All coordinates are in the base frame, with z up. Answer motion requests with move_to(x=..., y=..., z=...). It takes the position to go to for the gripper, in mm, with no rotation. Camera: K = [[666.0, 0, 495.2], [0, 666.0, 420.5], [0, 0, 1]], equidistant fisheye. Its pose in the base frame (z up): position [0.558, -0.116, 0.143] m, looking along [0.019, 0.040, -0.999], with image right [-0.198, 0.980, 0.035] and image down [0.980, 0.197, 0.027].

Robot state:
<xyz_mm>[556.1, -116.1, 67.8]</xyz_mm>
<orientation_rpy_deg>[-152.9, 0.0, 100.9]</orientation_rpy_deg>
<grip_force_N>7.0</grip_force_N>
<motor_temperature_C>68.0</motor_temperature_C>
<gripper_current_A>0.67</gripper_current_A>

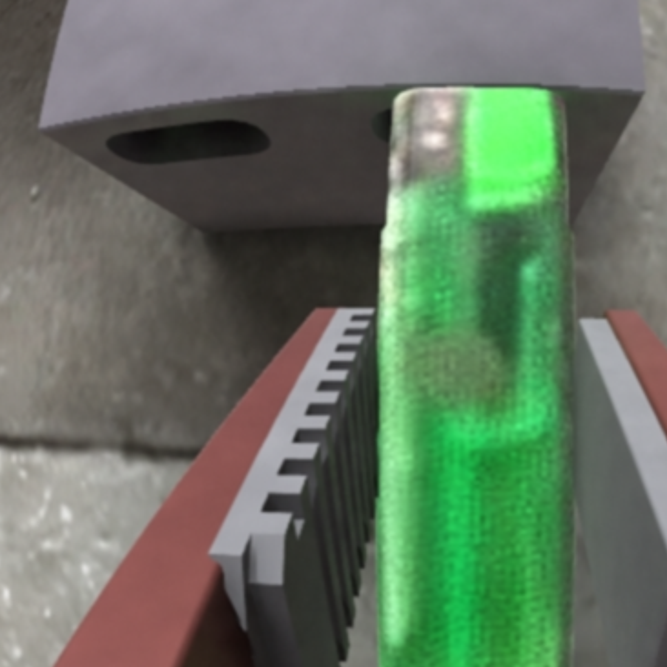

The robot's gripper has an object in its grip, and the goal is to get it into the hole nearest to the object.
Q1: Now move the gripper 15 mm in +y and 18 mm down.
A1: move_to(x=556.1, y=-101.1, z=49.8)
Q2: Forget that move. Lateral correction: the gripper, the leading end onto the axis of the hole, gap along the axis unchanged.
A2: move_to(x=556.5, y=-118.1, z=57.9)
